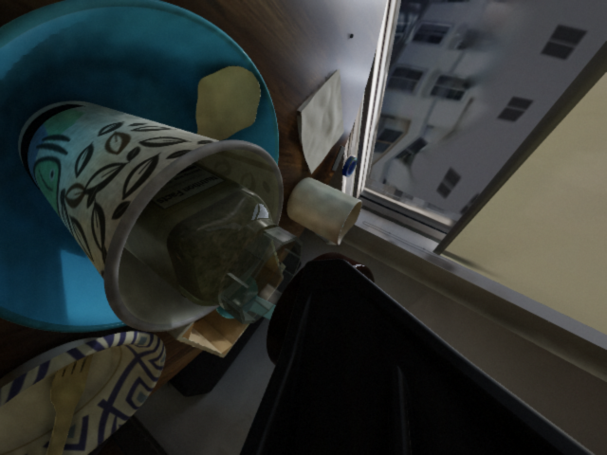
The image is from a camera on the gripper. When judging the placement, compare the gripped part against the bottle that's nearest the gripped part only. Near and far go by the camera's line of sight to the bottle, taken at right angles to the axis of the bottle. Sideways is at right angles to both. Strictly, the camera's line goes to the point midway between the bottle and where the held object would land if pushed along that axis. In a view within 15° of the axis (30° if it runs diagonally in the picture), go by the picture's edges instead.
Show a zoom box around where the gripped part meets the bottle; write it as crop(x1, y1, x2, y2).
crop(220, 230, 420, 430)
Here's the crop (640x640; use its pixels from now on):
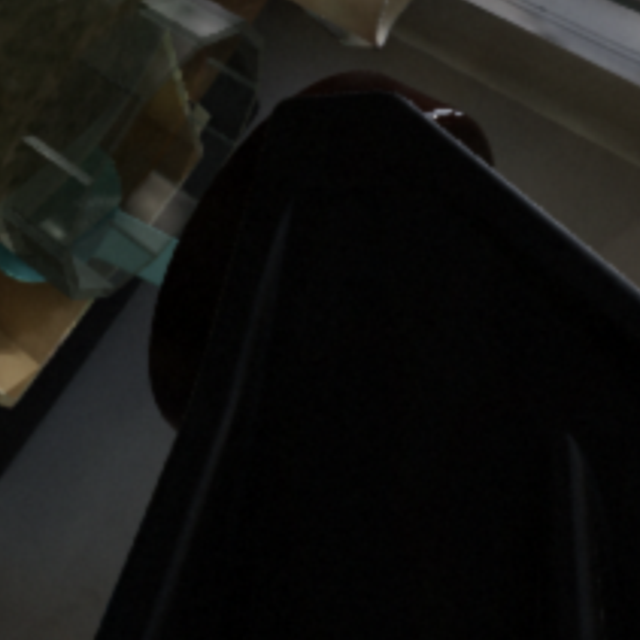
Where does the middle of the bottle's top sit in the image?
(176, 161)
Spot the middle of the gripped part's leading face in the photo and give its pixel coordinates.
(303, 252)
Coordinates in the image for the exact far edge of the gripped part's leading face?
(371, 298)
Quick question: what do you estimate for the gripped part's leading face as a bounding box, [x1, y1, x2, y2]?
[146, 68, 417, 435]
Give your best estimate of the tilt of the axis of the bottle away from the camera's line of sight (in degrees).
70 degrees
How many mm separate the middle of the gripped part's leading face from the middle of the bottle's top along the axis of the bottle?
19.1 mm
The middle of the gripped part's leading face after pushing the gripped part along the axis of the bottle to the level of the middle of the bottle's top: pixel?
(173, 165)
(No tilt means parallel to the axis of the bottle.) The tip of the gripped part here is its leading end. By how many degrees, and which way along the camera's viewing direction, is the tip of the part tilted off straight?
20° away from the camera
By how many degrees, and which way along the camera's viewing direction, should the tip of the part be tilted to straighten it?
20° toward the camera
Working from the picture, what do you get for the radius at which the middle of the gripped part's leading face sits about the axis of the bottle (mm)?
0.7 mm
